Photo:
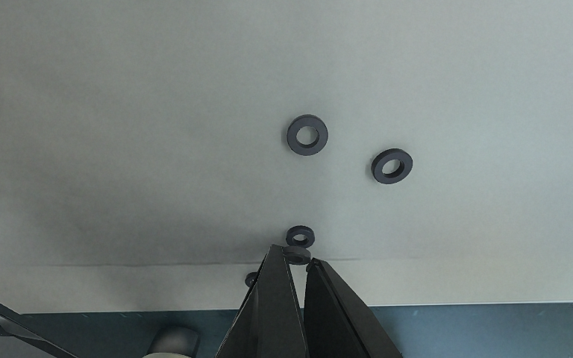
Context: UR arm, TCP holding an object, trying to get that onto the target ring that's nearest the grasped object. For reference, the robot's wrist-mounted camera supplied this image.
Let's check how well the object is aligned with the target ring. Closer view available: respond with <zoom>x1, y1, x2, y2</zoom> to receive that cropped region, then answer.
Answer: <zoom>260, 190, 360, 290</zoom>
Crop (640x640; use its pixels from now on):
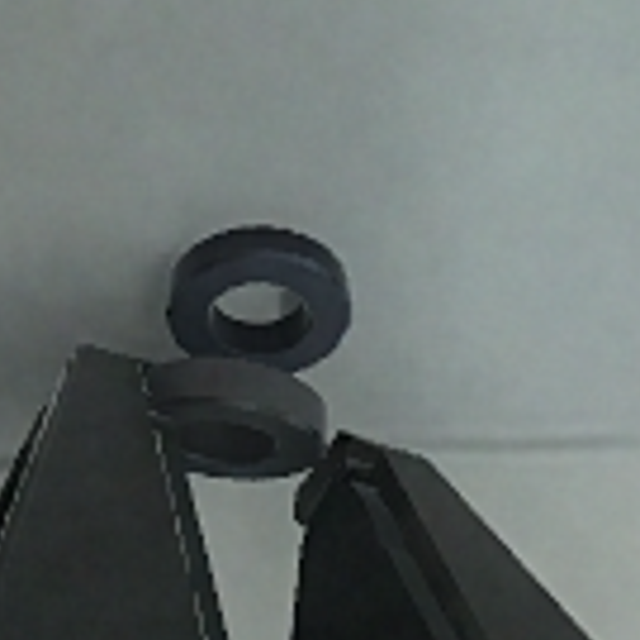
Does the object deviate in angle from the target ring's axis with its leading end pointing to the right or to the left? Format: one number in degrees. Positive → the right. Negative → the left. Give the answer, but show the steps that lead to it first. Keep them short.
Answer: Leading end at [228, 398]
10 mm back along its center line: [207, 633]
If it were straight, that would be at [232, 609]
The difference has a component of 27.1 px to the left
At about 24.08 px/mm, that's 27.1 / 24.08 = 1.1 mm
Its tail end leans asin(1.1 / 10) = 6° that way, so its leading end points to the right
So: 6
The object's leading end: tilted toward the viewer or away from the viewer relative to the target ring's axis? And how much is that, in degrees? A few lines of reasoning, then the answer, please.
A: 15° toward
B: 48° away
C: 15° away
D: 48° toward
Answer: If it were straight, the object would be seen about 53° from end-on
It's seen about 68° from end-on
Its tail end leans 68 - 53 = 15° away from the viewer, so its leading end points toward the viewer
So: A
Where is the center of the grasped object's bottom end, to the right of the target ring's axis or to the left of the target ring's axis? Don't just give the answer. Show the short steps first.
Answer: Leading end at [228, 398], target ring at [259, 320]
Gap along the axis ≈ 4.6 mm
Pushed straight on, it lands at [226, 320]
Its miss has a component of 32.9 px to the left
Scale that way ≈ 19.67 px/mm
Offset = 32.9 / 19.67 = 1.7 mm
So: left
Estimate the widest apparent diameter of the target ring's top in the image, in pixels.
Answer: 186
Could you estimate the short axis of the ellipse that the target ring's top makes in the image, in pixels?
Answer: 127
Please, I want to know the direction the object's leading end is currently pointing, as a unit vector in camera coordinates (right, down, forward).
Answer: [0.12, -0.73, 0.67]
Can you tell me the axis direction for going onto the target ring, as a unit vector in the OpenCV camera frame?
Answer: [0.02, -0.53, 0.85]
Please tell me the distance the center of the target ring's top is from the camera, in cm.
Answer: 6.6 cm
